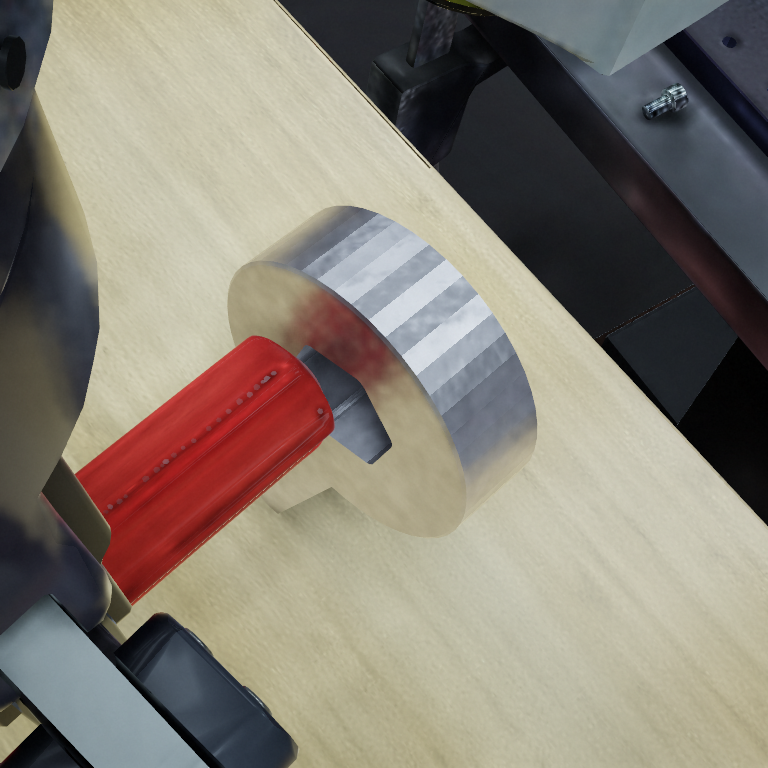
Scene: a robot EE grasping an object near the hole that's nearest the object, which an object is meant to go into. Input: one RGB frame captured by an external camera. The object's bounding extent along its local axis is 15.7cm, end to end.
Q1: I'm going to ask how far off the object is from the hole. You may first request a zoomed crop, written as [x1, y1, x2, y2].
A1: [70, 190, 480, 600]
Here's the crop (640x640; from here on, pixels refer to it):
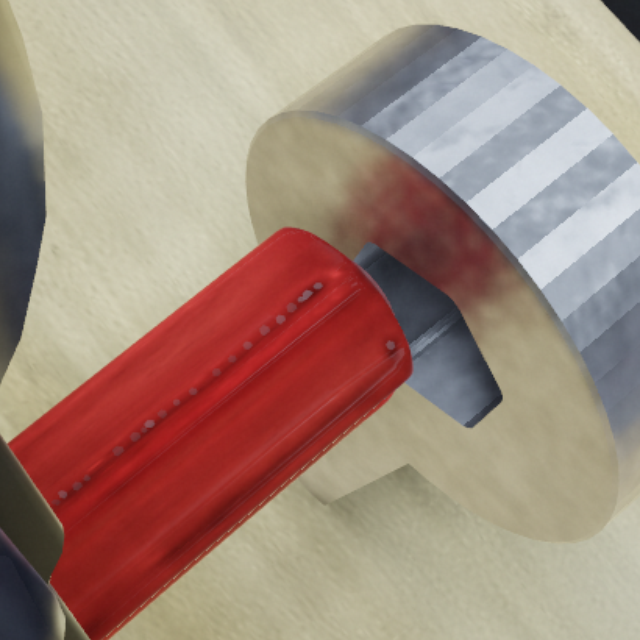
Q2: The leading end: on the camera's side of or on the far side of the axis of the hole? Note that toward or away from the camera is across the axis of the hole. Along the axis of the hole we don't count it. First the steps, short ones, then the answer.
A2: Leading end at (365, 289), hole at (420, 337)
Gap along the axis ≈ 1.2 mm
Pushed straight in, it lands at (372, 284)
Its miss has a component of 4.4 px away from the camera
Scale that way ≈ 3.07 px/mm
Offset = 4.4 / 3.07 = 1.4 mm
Answer: far side
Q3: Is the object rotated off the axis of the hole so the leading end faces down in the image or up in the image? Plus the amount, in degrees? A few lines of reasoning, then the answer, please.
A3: Leading end at (365, 289)
30 mm back along its center line: (195, 429)
If it were straight, that would be at (193, 424)
The difference has a component of 5.3 px down in the image
At about 7.92 px/mm, that's 5.3 / 7.92 = 0.7 mm
Its rear end leans asin(0.7 / 30) = 1° that way, so its leading end points up in the image
Answer: up, 1 deg
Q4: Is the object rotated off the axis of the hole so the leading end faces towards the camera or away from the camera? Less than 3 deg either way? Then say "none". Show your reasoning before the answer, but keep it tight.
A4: If it were straight, the object would be seen about 66° from end-on
It's seen about 68° from end-on
Its rear end leans 68 - 66 = 2° away from the camera, so its leading end points towards the camera
Answer: none
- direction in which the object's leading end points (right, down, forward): [0.70, -0.59, 0.41]
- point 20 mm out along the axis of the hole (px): (308, 427)
